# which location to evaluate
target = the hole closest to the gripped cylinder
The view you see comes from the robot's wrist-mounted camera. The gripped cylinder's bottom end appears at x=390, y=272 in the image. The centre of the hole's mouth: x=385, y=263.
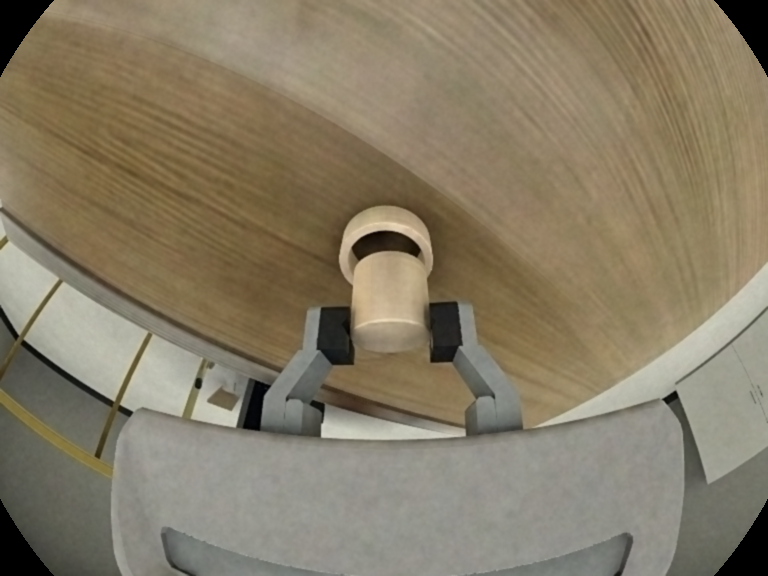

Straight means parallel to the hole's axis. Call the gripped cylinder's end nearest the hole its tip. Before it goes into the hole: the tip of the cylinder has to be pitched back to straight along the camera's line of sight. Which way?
Away from the lens
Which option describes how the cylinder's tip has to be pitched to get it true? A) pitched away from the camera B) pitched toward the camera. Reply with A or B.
A
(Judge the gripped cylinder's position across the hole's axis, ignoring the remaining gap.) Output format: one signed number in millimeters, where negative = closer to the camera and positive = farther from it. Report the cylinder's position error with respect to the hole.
-0.8
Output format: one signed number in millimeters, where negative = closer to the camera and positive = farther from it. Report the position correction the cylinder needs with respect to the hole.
0.8
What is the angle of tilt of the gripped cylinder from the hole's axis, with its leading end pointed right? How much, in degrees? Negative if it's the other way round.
-1
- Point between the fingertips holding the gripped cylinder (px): x=390, y=308
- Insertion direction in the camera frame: [0.02, -0.69, 0.72]
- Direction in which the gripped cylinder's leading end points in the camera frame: [0.00, -0.84, 0.54]
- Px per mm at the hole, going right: 2.4
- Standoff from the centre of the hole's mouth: 7.2 mm
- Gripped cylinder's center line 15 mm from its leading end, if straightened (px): x=389, y=299
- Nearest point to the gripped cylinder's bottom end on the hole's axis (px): x=385, y=274
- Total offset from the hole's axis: 2.1 mm
